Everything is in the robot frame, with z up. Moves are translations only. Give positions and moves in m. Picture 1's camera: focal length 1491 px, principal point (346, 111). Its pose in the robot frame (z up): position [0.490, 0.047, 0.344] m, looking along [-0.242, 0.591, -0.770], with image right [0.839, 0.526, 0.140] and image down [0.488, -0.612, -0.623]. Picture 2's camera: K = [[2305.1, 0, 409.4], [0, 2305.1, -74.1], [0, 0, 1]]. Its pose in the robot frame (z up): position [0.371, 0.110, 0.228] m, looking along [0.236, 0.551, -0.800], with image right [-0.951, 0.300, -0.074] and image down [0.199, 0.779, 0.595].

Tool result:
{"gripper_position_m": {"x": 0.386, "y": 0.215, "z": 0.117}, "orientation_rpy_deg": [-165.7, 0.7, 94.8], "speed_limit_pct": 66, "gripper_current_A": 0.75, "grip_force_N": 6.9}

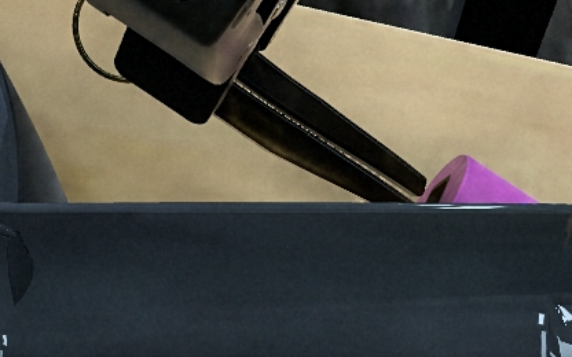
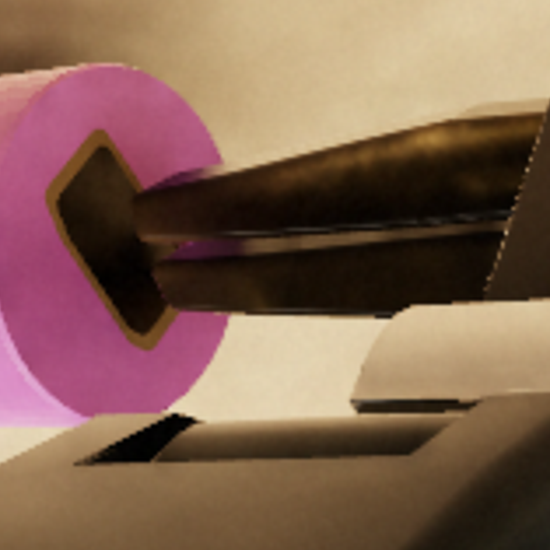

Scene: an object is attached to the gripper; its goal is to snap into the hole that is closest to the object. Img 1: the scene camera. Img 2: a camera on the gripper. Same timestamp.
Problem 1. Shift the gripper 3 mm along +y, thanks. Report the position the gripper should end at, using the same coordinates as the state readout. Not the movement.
{"x": 0.386, "y": 0.218, "z": 0.117}
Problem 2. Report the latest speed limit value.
66%
